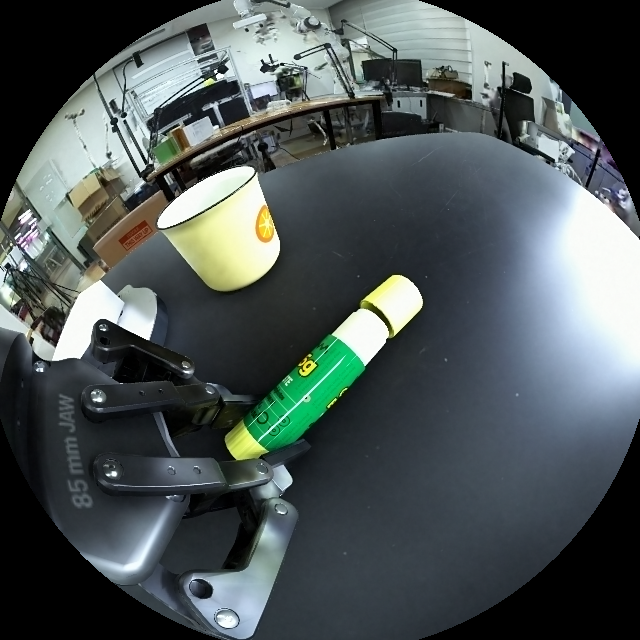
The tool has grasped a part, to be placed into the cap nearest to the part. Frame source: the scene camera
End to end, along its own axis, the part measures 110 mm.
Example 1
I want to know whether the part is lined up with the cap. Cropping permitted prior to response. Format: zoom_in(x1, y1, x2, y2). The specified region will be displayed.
zoom_in(220, 240, 440, 460)
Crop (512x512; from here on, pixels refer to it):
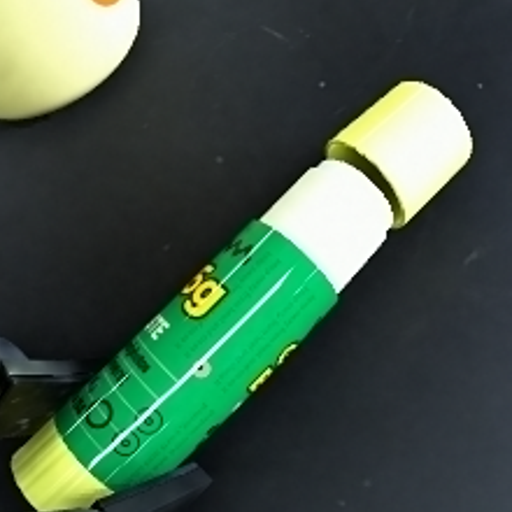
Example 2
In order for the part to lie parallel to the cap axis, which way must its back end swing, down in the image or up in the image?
up
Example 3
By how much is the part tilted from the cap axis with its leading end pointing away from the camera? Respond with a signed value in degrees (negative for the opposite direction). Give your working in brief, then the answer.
If it were straight, the part would be seen about 68° from end-on
It's seen about 67° from end-on
Its back end leans 68 - 67 = 1° towards the camera, so its leading end points away from the camera
Final answer: +1
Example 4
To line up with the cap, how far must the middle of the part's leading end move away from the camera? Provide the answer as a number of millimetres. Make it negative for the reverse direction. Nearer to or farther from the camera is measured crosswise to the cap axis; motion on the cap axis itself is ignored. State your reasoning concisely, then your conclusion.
Leading end at (356, 193), cap at (363, 185)
Gap along the axis ≈ 3.7 mm
Pushed straight in, it lands at (366, 184)
Its miss has a component of 2.8 px towards the camera
Scale that way ≈ 1.47 px/mm
Offset = 2.8 / 1.47 = 1.9 mm
Final answer: +1.9
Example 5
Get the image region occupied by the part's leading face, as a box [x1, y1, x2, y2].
[321, 158, 394, 226]
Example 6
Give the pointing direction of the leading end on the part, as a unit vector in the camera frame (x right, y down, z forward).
[0.69, -0.68, 0.24]
